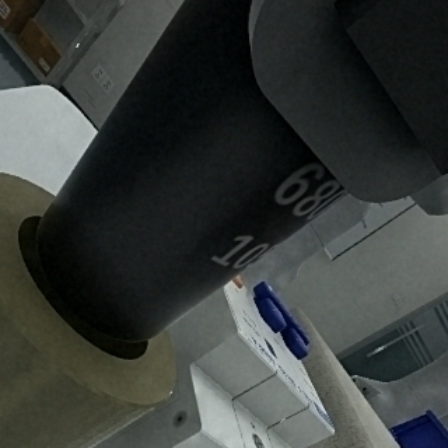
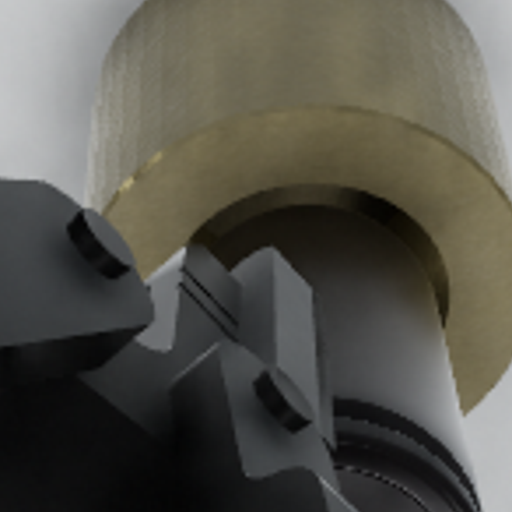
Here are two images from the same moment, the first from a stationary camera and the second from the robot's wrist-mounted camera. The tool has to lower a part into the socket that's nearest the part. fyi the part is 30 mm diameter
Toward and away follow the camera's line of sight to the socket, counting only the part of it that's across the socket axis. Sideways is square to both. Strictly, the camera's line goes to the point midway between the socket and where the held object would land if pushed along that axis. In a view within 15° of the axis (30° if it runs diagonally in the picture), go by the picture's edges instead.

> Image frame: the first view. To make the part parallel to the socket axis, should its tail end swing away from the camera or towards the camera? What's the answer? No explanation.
Away
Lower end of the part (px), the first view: [107, 275]
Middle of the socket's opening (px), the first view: [91, 287]
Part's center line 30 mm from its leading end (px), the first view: [224, 152]
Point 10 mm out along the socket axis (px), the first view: [128, 254]
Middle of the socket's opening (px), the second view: [308, 303]
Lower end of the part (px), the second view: [307, 325]
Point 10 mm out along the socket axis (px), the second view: [312, 356]
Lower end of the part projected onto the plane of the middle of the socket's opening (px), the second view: [306, 302]
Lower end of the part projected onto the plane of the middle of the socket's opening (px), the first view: [92, 288]
